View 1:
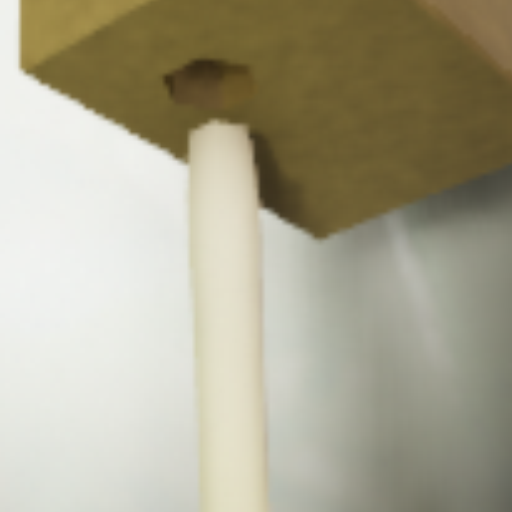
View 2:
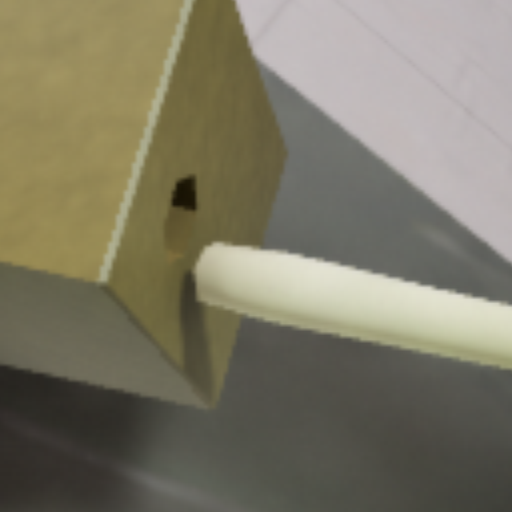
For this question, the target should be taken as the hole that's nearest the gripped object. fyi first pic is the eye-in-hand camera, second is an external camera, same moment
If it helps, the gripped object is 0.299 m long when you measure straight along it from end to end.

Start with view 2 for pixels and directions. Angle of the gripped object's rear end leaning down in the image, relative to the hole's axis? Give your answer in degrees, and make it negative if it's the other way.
0
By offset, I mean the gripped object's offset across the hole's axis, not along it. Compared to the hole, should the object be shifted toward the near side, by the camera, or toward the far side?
Toward the near side, 4 mm.
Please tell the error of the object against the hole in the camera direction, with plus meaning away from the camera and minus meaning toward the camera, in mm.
+4 mm
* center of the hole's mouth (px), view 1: (211, 85)
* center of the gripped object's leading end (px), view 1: (220, 126)
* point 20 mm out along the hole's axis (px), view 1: (221, 283)
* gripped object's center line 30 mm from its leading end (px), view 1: (232, 427)
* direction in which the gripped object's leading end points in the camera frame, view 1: [-0.02, -0.93, 0.38]
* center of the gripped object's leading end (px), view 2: (193, 268)
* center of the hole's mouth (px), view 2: (180, 219)
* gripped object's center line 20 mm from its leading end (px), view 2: (403, 314)
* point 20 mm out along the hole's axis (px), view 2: (397, 267)
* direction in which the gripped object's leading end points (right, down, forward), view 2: [-0.98, -0.21, 0.00]
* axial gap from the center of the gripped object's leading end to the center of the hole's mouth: 1 mm
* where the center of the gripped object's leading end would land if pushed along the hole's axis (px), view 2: (183, 266)
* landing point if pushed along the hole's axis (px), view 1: (219, 117)
